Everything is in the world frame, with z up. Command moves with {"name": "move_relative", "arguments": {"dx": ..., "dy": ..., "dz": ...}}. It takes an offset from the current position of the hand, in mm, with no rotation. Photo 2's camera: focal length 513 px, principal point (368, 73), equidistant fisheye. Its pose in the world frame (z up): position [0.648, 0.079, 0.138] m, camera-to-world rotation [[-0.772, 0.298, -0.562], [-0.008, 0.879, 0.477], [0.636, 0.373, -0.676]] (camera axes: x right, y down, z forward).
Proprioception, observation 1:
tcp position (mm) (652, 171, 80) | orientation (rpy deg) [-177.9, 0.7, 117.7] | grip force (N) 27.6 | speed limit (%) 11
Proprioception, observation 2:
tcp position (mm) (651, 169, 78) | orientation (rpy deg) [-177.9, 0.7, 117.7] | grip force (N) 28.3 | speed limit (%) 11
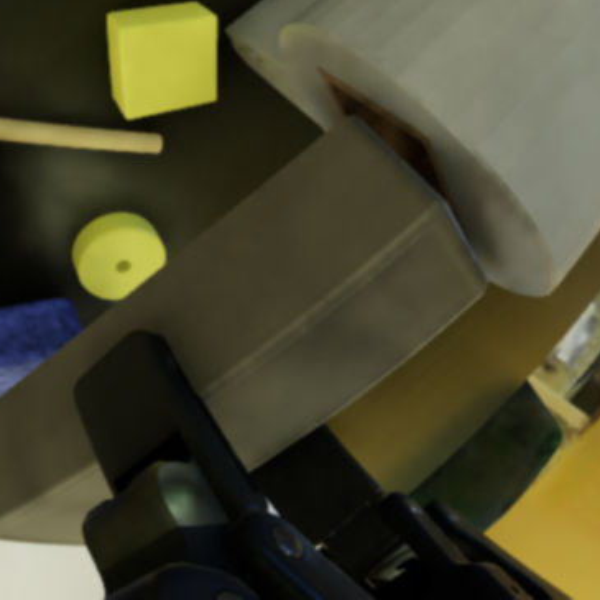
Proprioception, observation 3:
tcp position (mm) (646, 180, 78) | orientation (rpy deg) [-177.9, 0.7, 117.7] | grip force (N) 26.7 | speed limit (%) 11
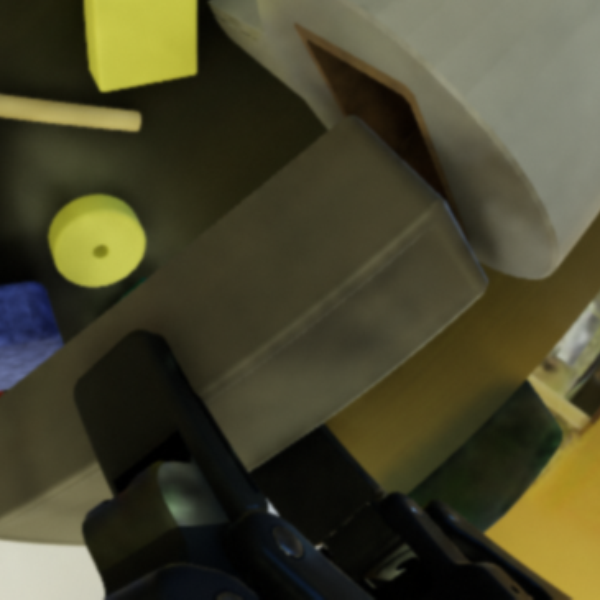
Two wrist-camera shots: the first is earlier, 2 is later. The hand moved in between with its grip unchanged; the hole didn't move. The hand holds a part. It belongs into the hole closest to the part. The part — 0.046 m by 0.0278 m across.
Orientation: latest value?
[-177.9, 0.7, 117.7]
